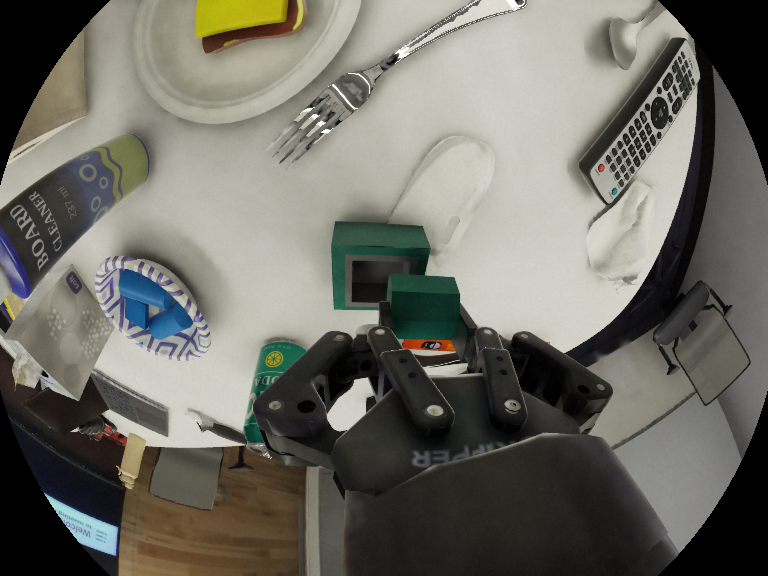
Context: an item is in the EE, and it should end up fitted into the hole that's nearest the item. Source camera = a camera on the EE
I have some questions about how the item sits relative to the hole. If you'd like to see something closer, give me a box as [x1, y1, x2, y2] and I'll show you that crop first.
[280, 200, 470, 390]
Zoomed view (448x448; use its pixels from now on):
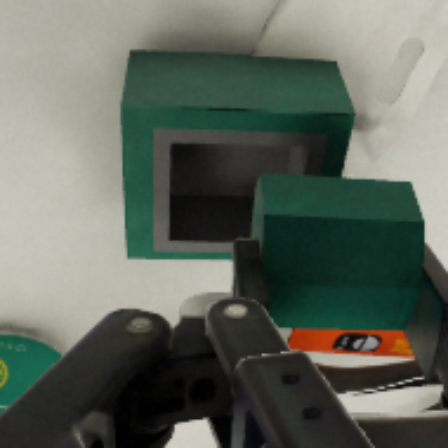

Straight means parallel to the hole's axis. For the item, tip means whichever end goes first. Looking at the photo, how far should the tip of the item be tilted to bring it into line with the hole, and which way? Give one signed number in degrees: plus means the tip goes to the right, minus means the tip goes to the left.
-3°

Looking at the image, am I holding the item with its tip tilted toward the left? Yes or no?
No

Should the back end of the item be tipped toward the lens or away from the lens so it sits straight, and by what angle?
Away from the lens, 2°

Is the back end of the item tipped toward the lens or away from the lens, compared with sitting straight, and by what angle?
Toward the lens, 2°

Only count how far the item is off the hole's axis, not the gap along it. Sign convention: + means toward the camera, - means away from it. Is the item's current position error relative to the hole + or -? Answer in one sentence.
The error is +.

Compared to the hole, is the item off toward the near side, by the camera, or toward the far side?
Toward the near side, 2.4 mm.

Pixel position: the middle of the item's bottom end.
(322, 206)

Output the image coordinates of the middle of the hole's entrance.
(235, 196)

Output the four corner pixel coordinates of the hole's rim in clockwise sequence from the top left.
(170, 142), (309, 147), (290, 243), (168, 241)

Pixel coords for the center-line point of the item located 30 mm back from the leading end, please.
(334, 282)

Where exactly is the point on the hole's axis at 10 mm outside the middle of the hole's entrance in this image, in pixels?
(236, 218)

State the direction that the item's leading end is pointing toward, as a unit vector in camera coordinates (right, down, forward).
[-0.02, -0.64, 0.77]

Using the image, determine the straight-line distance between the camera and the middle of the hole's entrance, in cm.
20.0 cm

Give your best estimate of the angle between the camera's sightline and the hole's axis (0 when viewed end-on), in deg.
41°

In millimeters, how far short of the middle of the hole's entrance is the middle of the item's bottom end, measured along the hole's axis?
13.5 mm

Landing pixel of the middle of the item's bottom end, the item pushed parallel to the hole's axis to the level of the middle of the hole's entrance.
(315, 177)

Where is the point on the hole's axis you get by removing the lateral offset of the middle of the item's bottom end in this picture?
(237, 226)
